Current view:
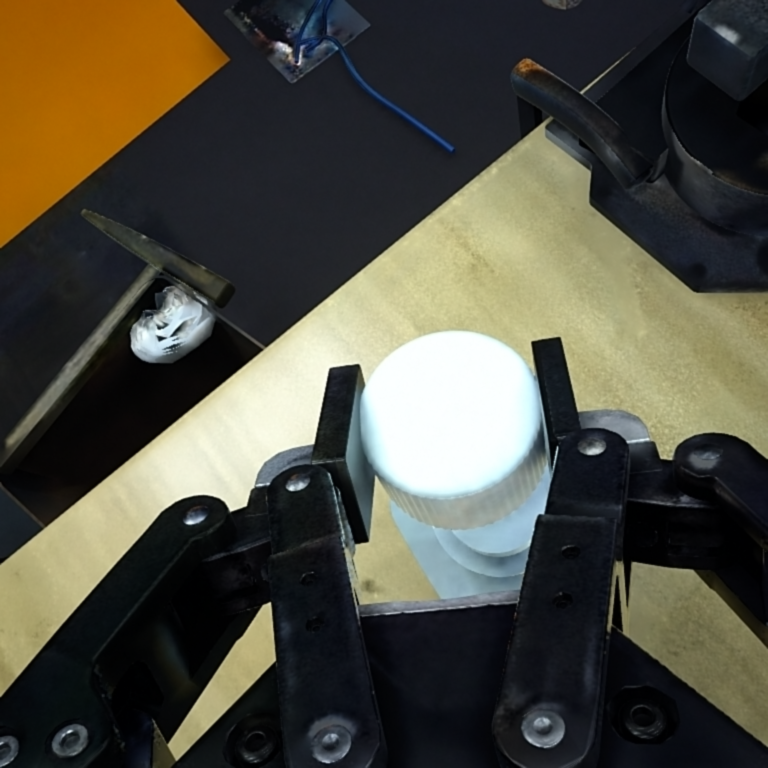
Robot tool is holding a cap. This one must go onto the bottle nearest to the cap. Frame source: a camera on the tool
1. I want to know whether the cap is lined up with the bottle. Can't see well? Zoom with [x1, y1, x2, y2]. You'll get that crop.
[260, 250, 600, 590]
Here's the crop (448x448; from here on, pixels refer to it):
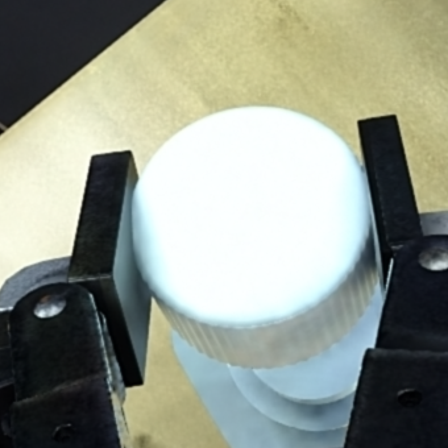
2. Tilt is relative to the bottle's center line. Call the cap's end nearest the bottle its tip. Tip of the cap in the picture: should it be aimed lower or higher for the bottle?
higher
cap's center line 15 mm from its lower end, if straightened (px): [253, 239]
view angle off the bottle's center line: 10°
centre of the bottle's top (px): [308, 329]
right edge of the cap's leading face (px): [381, 252]
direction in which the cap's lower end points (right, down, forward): [0.23, 0.46, 0.86]
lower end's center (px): [264, 259]
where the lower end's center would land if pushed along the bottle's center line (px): [284, 293]
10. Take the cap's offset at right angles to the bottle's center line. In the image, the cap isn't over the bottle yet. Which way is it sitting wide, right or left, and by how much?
Left, 4.5 mm
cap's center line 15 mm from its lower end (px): [250, 223]
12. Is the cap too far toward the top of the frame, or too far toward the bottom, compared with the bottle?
Too far toward the top
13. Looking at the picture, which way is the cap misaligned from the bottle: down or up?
Up
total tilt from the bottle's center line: 11°
